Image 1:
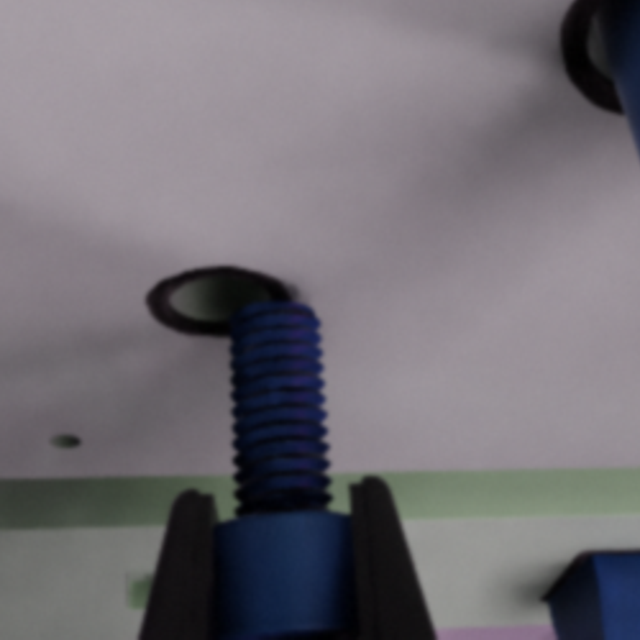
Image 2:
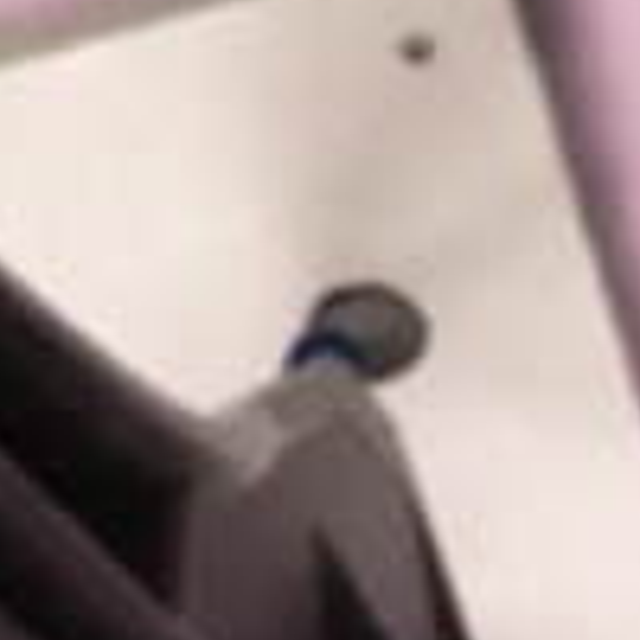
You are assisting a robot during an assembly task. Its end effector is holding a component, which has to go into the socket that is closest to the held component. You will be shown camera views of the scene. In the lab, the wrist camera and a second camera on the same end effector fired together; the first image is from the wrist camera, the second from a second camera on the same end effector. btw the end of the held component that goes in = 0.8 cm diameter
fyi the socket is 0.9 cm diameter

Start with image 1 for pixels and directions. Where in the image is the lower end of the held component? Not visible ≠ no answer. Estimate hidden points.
(274, 316)

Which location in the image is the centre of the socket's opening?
(219, 303)

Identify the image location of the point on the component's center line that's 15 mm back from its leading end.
(283, 499)

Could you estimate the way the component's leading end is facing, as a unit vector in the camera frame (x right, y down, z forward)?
[-0.06, -0.83, 0.55]

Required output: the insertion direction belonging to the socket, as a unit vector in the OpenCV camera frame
[-0.06, -0.73, 0.68]

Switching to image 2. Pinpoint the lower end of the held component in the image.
(324, 362)

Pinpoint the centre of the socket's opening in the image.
(366, 334)

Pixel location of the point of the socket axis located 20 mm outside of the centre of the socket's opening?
(357, 458)

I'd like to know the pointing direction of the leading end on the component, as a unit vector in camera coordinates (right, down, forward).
[0.10, -0.25, 0.96]

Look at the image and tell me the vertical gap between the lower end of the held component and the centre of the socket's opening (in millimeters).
2

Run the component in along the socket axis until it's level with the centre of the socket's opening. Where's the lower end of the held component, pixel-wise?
(326, 352)

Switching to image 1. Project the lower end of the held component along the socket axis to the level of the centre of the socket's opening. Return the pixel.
(273, 298)

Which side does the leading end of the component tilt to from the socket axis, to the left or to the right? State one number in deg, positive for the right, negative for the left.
0

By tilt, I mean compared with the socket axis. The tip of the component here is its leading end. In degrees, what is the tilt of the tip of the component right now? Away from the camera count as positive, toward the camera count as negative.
-9°

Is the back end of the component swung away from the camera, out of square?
Yes
